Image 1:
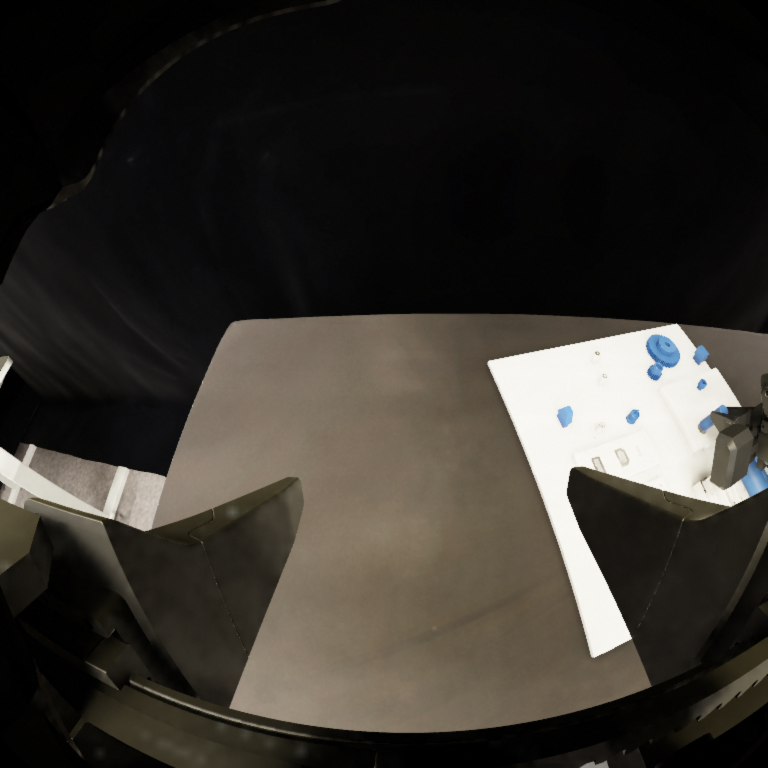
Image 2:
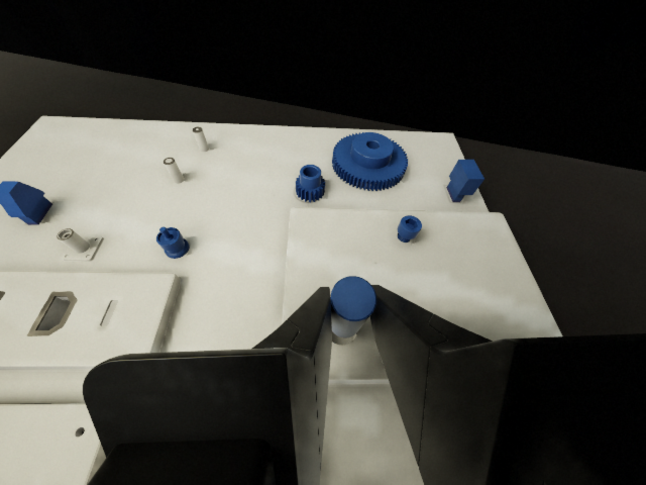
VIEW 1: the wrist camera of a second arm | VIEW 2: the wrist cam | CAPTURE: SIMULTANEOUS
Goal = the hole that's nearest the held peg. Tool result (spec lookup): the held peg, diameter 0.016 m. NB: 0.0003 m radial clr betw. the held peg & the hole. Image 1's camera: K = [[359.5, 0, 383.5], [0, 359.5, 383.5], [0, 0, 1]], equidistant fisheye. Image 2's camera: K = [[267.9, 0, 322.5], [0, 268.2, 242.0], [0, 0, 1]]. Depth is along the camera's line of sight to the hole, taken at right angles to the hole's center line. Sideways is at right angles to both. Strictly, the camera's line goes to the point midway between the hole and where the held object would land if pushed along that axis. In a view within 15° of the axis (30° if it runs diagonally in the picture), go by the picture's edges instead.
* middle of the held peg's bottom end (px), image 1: (703, 425)
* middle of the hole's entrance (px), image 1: (702, 428)
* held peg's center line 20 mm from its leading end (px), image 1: (711, 419)
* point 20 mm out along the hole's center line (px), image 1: (710, 420)
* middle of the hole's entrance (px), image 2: (341, 327)
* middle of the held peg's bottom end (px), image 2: (344, 321)
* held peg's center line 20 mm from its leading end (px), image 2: (347, 314)
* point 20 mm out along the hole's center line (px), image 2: (346, 315)
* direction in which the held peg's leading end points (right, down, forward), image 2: [0.01, 0.44, 0.90]
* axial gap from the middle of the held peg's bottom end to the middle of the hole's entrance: 4 mm
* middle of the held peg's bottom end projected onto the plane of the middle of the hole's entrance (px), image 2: (343, 323)
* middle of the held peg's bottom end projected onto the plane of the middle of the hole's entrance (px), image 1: (702, 427)
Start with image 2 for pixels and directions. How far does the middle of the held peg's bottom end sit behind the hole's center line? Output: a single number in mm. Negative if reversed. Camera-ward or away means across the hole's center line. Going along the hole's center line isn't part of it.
2
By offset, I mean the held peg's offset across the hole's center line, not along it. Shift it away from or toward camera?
Toward
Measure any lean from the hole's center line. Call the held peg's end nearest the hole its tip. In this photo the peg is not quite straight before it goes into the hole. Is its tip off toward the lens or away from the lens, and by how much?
Away from the lens, 8°
